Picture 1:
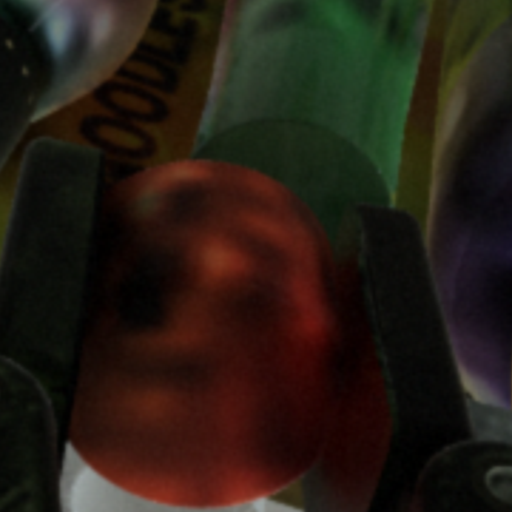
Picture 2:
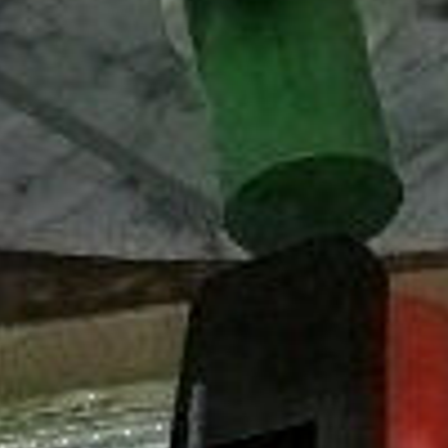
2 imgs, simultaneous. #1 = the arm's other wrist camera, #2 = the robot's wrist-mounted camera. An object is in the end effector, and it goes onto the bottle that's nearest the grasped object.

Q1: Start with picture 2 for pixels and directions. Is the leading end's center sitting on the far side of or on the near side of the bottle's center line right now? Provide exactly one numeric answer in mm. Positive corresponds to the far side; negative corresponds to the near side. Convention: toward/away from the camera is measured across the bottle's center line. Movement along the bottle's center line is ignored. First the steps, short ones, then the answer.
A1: Picture 2: leading end at [361, 348], bottle at [314, 210]
Picture 1: leading end at [200, 275], bottle at [286, 208]
Let g be the gap along the axis, d the offset away from picture 2's camera, and s the offset to the right in picture 2
s ≈ 1.9 mm
In picture 2 it looks 16.0 mm out along the axis: 0.83 g + 0.56 d = 16.0
In picture 1 it looks -6.4 mm across the axis (right is positive): -0.84 d - 0.54 s = -6.4
Solving: g = 15.0 mm, d = 6.4 mm
=> +6.4
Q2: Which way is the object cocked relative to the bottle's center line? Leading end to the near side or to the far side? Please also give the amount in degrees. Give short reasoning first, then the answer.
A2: If it were straight, the object would be seen about 63° from end-on
It's seen about 60° from end-on
Its tail end leans 63 - 60 = 3° to the near side, so its leading end points to the far side
=> far side, 3 degrees
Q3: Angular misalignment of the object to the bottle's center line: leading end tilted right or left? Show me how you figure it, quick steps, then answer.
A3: Leading end at [361, 348]
10 mm back along its center line: [363, 432]
If it were straight, that would be at [379, 432]
The difference has a component of 15.3 px left
At about 9.46 px/mm, that's 15.3 / 9.46 = 1.6 mm
Its tail end leans asin(1.6 / 10) = 9° that way, so its leading end points right
=> right
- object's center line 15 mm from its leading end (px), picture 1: [198, 376]
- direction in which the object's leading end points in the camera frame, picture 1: [0.00, -0.54, 0.84]
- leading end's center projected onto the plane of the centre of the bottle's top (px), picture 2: [336, 236]
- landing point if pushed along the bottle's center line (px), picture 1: [225, 180]
